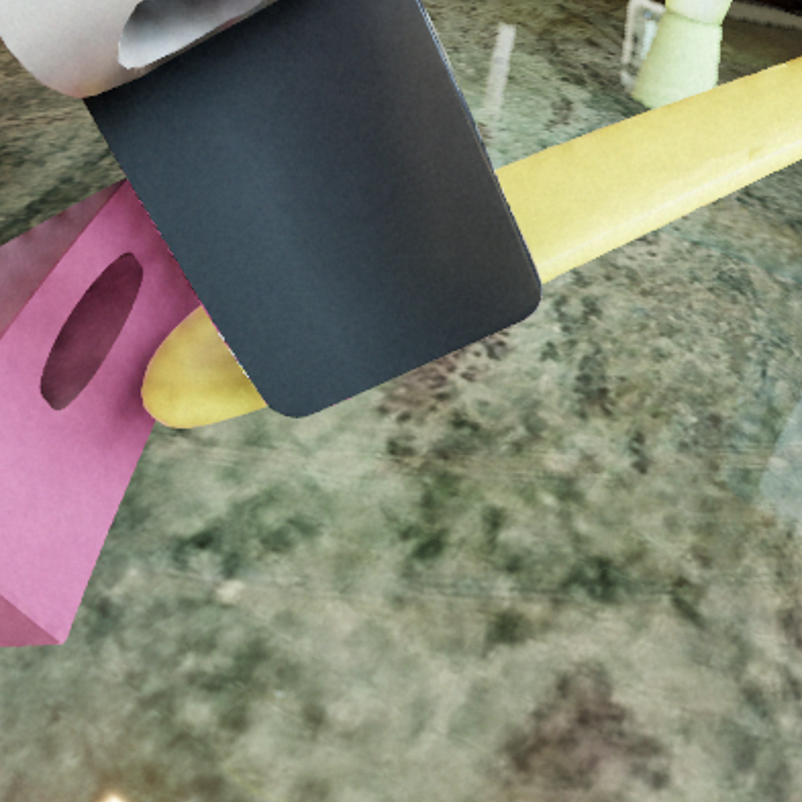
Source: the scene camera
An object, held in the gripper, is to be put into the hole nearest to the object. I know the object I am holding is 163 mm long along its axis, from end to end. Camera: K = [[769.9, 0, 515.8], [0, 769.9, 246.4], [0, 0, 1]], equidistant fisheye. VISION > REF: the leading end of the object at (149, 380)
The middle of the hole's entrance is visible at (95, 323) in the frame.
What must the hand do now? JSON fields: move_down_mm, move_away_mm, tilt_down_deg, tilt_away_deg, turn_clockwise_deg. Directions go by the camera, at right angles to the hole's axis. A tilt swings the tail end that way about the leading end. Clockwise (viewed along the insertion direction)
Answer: {"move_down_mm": -7.3, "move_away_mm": -2.0, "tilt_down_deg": 4, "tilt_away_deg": -6, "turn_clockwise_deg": 0}
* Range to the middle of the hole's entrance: 8.2 cm
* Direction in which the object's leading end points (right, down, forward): [-0.91, 0.40, 0.08]
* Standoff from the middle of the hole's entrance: 2.6 mm
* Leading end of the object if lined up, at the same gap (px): (112, 316)
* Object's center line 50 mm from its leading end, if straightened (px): (626, 212)
